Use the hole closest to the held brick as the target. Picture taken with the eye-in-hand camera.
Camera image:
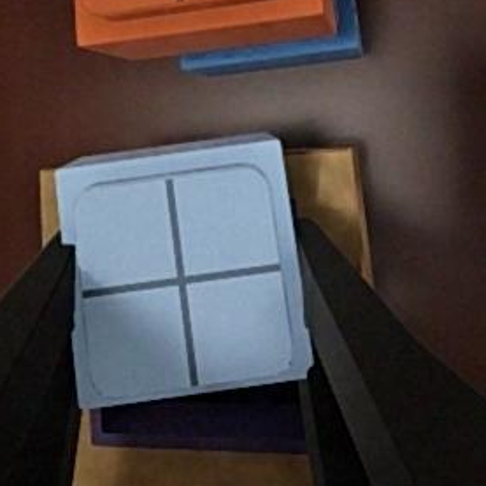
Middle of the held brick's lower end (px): (184, 242)
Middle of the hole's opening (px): (192, 322)
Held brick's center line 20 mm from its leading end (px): (182, 273)
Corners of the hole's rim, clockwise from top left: (91, 220), (284, 210), (307, 440), (101, 433)
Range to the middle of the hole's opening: 12.7 cm
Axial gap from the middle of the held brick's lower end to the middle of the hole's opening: 6.5 mm
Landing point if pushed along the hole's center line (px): (195, 236)
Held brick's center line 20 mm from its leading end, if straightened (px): (142, 265)
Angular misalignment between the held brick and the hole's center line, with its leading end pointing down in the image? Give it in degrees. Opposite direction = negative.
-2.2
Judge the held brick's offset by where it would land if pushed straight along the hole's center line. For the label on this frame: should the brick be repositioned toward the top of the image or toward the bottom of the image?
Bottom
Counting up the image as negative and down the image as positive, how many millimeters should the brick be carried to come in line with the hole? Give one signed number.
+14.0 mm
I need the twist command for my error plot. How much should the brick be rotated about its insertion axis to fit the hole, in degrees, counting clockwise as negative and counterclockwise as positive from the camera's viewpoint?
-2.7°
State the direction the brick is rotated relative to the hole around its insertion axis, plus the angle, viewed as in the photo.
counterclockwise, 2.7°
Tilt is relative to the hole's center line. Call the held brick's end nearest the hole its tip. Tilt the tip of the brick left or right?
Right
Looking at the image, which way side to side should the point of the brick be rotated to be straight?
Right
